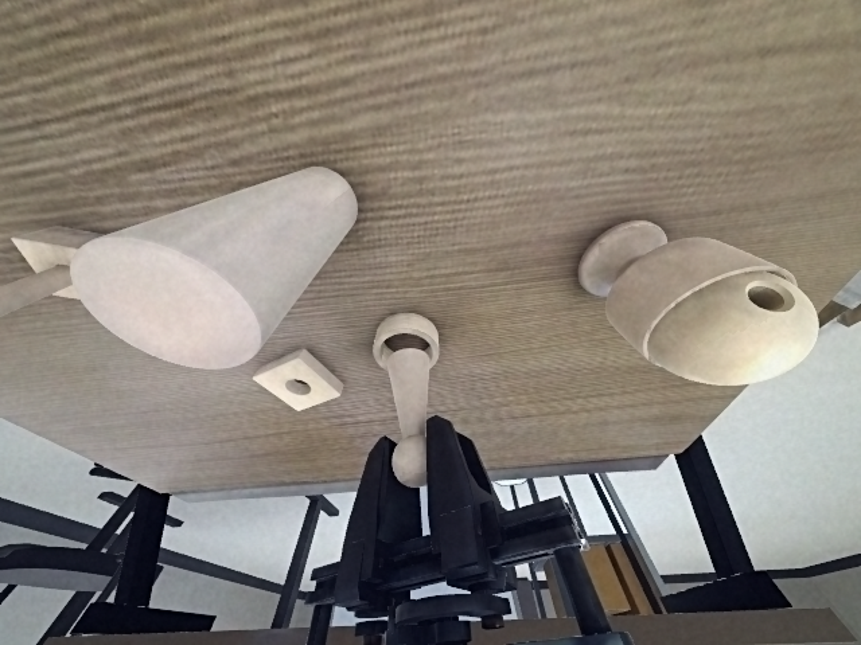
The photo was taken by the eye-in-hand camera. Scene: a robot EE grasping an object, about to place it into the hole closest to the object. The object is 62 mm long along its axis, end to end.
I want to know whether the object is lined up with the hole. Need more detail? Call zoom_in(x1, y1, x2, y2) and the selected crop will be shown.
zoom_in(330, 290, 580, 540)
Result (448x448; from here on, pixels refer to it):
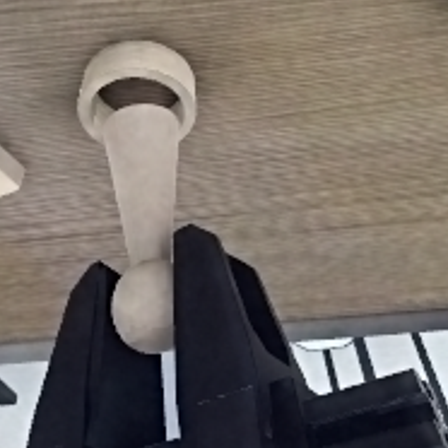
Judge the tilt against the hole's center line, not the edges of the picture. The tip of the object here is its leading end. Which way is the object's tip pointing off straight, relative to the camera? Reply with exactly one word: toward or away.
toward
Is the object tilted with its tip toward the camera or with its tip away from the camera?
It's tilted 6° with its tip toward the camera.
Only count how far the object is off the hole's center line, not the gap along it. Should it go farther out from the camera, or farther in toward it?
Farther out from the camera, 5.4 mm.
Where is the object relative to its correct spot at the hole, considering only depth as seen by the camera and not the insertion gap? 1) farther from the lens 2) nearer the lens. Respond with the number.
2
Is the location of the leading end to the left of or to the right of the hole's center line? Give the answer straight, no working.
Right
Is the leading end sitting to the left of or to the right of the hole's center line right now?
Right
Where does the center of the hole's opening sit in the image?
[137, 114]
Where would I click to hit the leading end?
[141, 127]
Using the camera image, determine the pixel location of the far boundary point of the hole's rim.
[134, 146]
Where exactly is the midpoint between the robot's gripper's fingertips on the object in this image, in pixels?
[162, 264]
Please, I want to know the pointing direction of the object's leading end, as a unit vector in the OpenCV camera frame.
[-0.12, -0.69, 0.71]
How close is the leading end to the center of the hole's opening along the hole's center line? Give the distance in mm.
11.4 mm
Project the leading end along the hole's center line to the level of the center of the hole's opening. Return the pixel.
[143, 103]
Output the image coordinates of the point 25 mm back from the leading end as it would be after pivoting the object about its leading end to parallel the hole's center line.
[136, 194]
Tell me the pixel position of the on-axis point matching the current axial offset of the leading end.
[134, 139]
